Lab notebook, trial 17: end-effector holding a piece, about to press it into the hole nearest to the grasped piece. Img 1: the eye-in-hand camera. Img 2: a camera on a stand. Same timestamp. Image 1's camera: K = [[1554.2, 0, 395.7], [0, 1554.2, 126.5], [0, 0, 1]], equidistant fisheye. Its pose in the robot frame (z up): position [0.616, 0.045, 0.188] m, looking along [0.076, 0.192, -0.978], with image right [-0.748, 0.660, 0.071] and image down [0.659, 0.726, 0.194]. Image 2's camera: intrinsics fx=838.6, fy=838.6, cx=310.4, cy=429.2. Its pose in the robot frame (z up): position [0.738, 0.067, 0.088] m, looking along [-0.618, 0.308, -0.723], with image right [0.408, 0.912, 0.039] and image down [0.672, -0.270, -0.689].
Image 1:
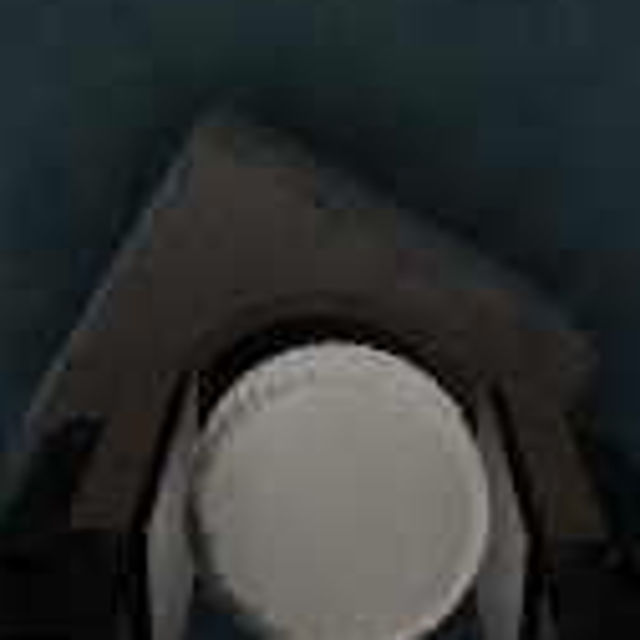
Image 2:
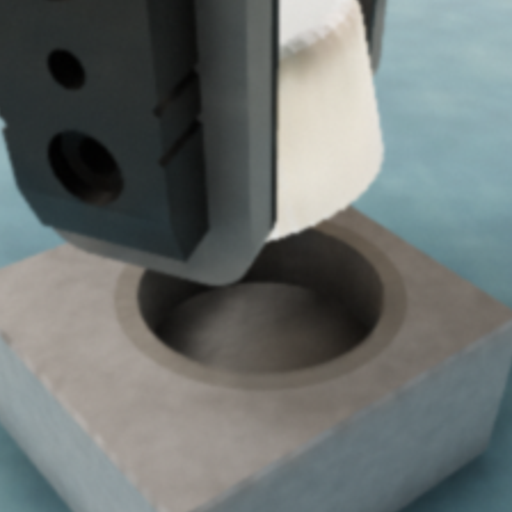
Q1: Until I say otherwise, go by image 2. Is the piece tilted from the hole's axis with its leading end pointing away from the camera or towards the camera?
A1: Towards
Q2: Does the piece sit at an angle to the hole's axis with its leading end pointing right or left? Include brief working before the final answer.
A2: Leading end at (253, 176)
10 mm back along its center line: (231, 90)
If it were straight, that would be at (252, 90)
The difference has a component of 21.5 px left
At about 9.54 px/mm, that's 21.5 / 9.54 = 2.3 mm
Its back end leans asin(2.3 / 10) = 13° that way, so its leading end points right
=> Right
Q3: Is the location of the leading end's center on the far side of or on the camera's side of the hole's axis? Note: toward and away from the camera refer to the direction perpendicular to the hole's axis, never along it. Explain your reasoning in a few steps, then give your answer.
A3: Image 2: leading end at (253, 176), hole at (262, 289)
Image 1: leading end at (336, 483), hole at (320, 443)
Let g be the gap along the axis, d the offset away from image 2's camera, and s the offset to the right in image 2
s ≈ -0.9 mm
In image 2 it looks 12.7 mm out along the axis: 0.8 g + 0.6 d = 12.7
In image 1 it looks 1.4 mm across the axis (right is positive): 0.95 d + 0.3 s = 1.4
Solving: g = 14.6 mm, d = 1.8 mm
=> Far side
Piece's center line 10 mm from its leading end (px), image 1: (336, 503)
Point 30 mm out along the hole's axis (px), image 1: (328, 564)
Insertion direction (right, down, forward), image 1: [-0.07, -0.19, 0.98]
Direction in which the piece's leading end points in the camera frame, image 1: [-0.04, 0.03, 1.00]
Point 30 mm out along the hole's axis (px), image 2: (261, 43)
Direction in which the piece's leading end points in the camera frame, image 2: [0.19, 0.70, 0.68]
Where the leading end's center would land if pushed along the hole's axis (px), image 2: (254, 281)
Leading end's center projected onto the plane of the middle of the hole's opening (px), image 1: (332, 430)
